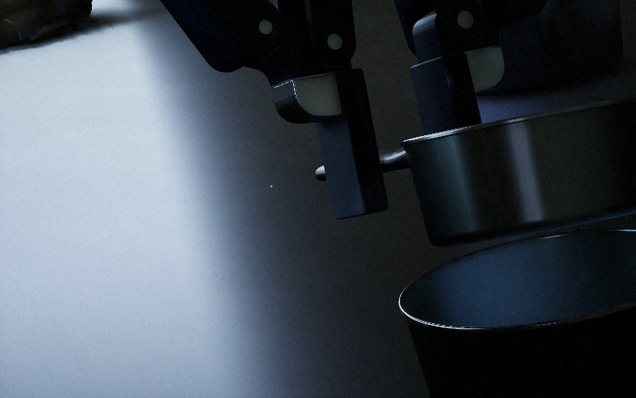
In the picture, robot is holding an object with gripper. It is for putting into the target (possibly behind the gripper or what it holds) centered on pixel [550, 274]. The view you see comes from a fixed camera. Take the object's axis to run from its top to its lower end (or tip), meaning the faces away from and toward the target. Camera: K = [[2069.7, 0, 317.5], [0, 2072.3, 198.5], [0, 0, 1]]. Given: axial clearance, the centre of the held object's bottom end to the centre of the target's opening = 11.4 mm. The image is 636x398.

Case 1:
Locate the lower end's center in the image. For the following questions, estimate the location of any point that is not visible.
(543, 228)

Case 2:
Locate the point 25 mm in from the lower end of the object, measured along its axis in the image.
(524, 122)

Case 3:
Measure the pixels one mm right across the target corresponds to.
4.3

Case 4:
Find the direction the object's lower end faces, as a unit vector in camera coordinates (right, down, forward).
[0.18, 0.98, -0.01]

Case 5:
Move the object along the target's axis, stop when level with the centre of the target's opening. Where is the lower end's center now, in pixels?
(551, 274)

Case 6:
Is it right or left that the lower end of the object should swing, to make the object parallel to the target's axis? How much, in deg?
0°

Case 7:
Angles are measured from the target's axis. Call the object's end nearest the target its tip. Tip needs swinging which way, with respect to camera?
Away from the camera.

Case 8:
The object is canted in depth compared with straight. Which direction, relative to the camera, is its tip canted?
Toward the camera
